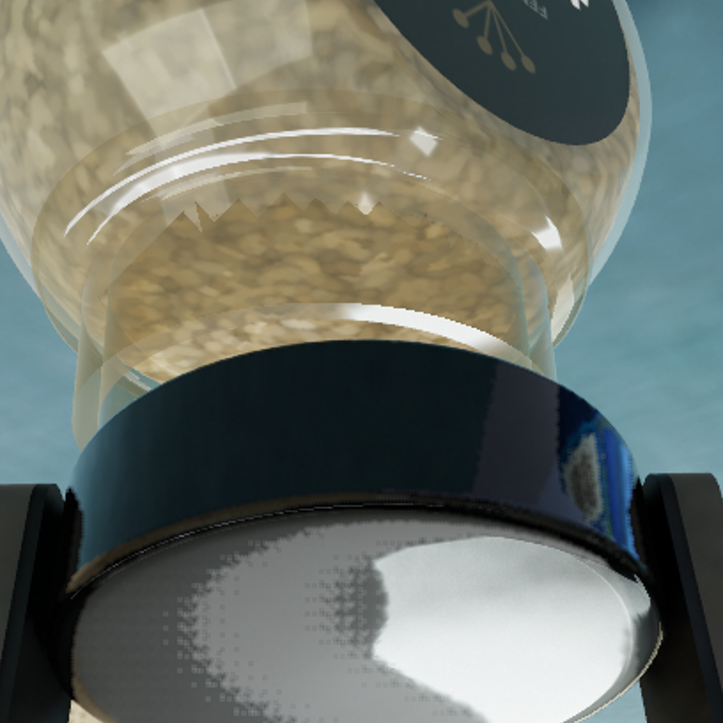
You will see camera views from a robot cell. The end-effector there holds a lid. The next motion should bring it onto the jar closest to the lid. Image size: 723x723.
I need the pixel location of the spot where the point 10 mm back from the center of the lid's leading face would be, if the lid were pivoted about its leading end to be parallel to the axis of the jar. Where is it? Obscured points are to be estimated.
(360, 604)

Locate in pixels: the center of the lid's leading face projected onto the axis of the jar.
(323, 542)

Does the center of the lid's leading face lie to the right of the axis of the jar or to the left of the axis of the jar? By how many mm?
Right, 4.2 mm

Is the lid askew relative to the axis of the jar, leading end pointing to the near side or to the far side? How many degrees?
Far side, 9 degrees

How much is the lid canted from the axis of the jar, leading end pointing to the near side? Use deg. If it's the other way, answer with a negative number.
-9

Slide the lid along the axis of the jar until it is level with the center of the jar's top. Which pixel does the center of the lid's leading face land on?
(354, 418)

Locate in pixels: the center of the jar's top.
(321, 439)

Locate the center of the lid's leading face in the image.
(358, 524)

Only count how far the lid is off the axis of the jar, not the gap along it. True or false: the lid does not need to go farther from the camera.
False

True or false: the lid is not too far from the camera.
True

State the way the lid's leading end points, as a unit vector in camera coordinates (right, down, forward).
[-0.06, -0.81, 0.58]

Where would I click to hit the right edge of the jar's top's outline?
(560, 433)

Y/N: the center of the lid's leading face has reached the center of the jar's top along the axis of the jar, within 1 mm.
No

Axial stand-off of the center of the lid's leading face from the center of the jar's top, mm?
14.2 mm

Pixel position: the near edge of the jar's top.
(313, 300)
